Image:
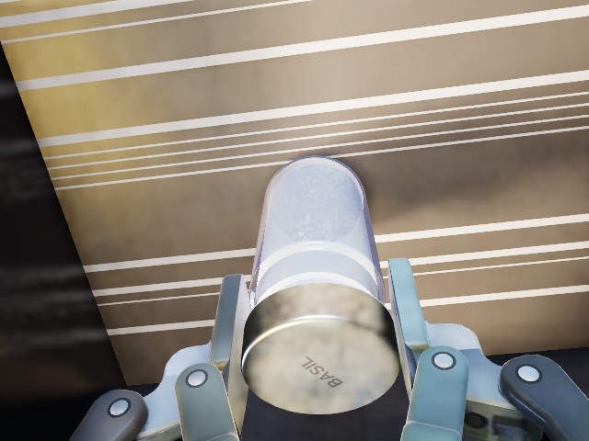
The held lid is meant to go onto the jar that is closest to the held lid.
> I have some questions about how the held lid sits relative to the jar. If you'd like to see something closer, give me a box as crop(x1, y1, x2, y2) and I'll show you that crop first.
crop(190, 171, 460, 441)
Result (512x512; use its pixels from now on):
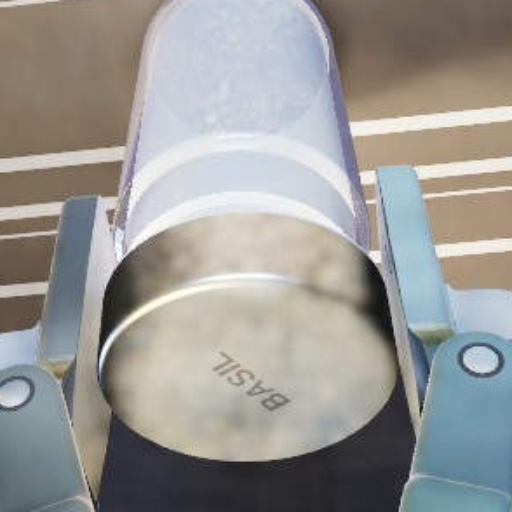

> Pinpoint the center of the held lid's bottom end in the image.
(244, 307)

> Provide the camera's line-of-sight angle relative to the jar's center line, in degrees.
36

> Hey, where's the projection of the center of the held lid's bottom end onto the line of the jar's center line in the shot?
(242, 298)

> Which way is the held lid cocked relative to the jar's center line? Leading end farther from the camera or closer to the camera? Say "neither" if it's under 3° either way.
Closer

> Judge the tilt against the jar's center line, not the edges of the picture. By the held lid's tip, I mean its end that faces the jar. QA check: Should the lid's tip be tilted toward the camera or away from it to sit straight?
The tip should be tilted 11° away from the camera.

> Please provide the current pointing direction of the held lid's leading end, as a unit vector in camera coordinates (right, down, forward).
[0.01, -0.63, 0.78]

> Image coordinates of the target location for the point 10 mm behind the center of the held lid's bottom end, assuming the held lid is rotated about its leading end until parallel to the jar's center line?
(245, 351)

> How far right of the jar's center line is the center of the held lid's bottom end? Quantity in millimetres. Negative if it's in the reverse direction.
0.4

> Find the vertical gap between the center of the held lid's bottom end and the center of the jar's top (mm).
12.7

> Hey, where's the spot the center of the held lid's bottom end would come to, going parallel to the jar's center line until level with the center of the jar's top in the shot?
(243, 259)

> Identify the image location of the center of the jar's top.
(241, 250)

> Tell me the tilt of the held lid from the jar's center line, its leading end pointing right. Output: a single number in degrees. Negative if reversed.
-1

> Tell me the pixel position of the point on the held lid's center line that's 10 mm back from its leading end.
(246, 360)
